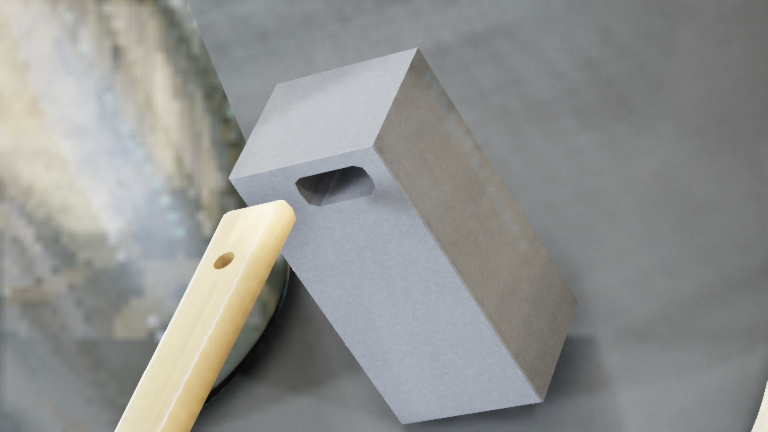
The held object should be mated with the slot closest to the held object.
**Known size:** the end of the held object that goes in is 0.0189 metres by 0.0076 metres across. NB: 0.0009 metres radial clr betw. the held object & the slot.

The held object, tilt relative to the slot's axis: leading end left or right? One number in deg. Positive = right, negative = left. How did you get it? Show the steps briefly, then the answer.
Leading end at (262, 212)
50 mm back along its center line: (184, 364)
If it were straight, that would be at (186, 365)
The difference has a component of 2.3 px left
At about 4.57 px/mm, that's 2.3 / 4.57 = 0.5 mm
Its rear end leans asin(0.5 / 50) = 1° that way, so its leading end points right
So: 1

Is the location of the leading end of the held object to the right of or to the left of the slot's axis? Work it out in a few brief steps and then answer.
Leading end at (262, 212), slot at (335, 186)
Gap along the axis ≈ 14.0 mm
Pushed straight in, it lands at (281, 173)
Its miss has a component of 54.5 px left
Scale that way ≈ 4.24 px/mm
Offset = 54.5 / 4.24 = 12.9 mm
So: left

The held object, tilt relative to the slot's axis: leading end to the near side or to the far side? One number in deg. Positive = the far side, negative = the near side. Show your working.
Leading end at (262, 212)
50 mm back along its center line: (184, 364)
If it were straight, that would be at (186, 365)
The difference has a component of 0.1 px to the near side
At about 2.8 px/mm, that's 0.1 / 2.8 = 0.0 mm
Its rear end leans asin(0.0 / 50) = 0° that way
So: 0

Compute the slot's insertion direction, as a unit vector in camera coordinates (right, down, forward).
[0.30, -0.67, 0.68]

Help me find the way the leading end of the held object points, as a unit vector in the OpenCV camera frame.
[0.31, -0.67, 0.68]

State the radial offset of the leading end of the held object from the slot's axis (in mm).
13.5
